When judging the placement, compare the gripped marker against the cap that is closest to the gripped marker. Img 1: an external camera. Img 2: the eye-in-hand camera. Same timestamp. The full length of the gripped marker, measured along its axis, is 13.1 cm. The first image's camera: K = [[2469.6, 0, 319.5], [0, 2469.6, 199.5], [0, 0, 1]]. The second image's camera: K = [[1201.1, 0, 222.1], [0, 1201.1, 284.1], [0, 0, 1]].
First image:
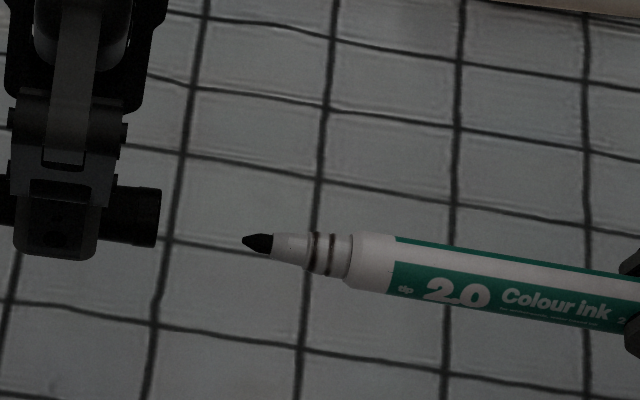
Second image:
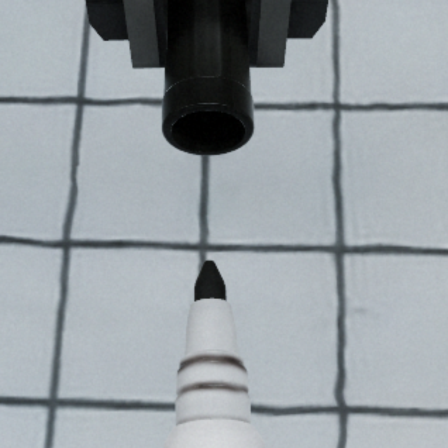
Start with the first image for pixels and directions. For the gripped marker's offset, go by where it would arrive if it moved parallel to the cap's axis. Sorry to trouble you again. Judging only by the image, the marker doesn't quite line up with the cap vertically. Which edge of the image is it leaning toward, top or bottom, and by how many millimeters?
Bottom, 2.8 mm

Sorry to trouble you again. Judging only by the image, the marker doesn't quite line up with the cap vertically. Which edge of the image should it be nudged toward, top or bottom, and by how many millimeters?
Top, 2.8 mm

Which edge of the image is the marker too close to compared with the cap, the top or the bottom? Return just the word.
bottom

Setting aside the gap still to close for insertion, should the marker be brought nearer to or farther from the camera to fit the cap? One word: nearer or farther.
nearer

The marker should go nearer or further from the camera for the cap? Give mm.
Nearer, 2.8 mm.

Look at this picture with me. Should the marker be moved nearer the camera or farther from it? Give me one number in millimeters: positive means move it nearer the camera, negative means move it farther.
+2.8 mm

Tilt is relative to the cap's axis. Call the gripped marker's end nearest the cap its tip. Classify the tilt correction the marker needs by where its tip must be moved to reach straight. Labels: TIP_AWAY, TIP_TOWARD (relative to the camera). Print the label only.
TIP_AWAY

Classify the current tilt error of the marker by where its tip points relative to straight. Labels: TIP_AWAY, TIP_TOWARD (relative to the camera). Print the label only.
TIP_TOWARD

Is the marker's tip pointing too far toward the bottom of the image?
No
